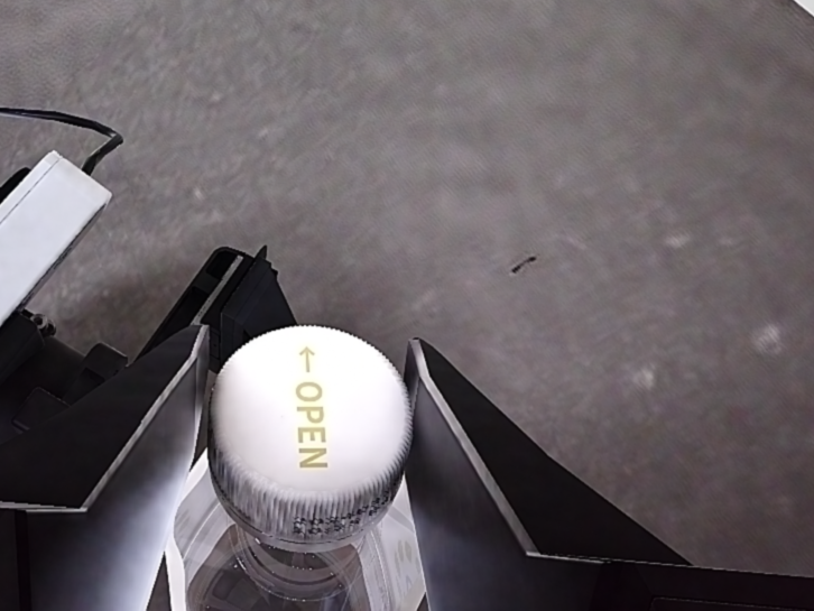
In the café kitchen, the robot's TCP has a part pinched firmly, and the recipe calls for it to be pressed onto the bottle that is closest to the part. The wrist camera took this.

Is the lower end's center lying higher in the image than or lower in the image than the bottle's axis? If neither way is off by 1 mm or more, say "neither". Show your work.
Lower end at (305, 458), bottle at (308, 499)
Gap along the axis ≈ 31.9 mm
Pushed straight on, it lands at (295, 507)
Its miss has a component of 8.3 px down in the image
Scale that way ≈ 5.54 px/mm
Offset = 8.3 / 5.54 = 1.5 mm
=> lower

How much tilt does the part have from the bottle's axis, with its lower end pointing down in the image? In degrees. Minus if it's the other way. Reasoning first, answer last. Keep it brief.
Lower end at (305, 458)
10 mm back along its center line: (309, 423)
If it were straight, that would be at (308, 438)
The difference has a component of 15.9 px up in the image
At about 6.73 px/mm, that's 15.9 / 6.73 = 2.4 mm
Its tail end leans asin(2.4 / 10) = 14° that way, so its lower end points down in the image
=> 14

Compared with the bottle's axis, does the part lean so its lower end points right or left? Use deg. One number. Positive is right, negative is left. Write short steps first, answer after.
Lower end at (305, 458)
10 mm back along its center line: (309, 423)
If it were straight, that would be at (308, 438)
The difference has a component of 1.2 px right
At about 6.77 px/mm, that's 1.2 / 6.77 = 0.2 mm
Its tail end leans asin(0.2 / 10) = 1° that way, so its lower end points left
=> -1
